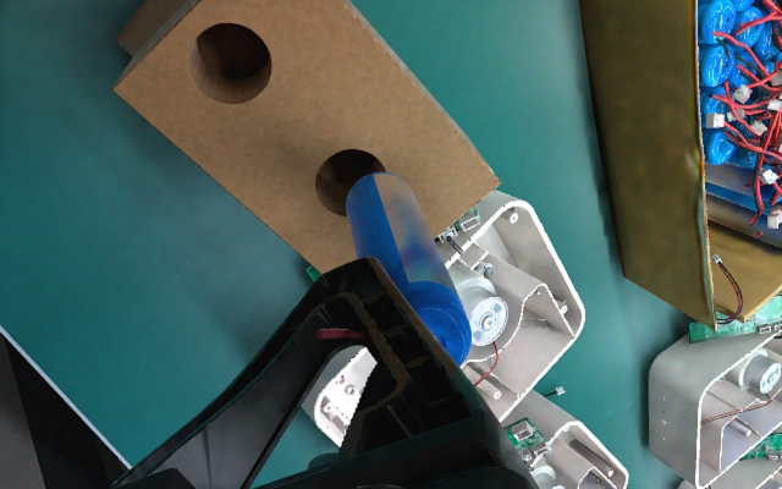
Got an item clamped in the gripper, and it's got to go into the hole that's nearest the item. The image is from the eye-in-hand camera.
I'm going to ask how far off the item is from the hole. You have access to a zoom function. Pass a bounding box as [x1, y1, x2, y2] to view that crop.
[250, 70, 500, 320]
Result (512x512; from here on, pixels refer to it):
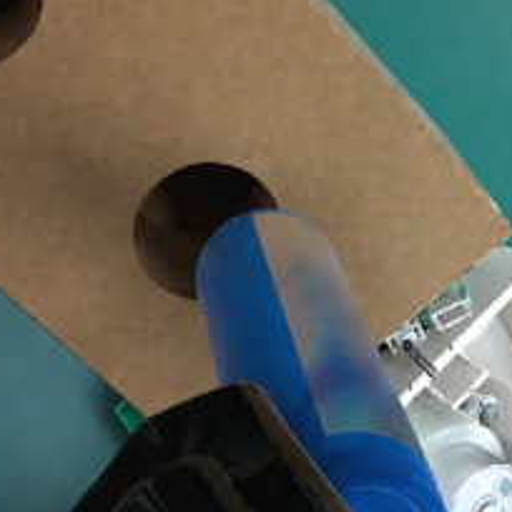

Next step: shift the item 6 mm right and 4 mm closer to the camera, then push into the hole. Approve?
No. That move goes the wrong way. Move the item 6 mm left and 4 mm closer to the camera. Then guide it straight in.
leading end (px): [265, 271]
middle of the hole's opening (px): [207, 233]
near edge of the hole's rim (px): [187, 165]
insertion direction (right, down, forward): [-0.15, -0.47, 0.87]

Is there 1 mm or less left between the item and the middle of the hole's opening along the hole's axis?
no
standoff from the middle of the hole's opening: 9 mm
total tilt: 1°
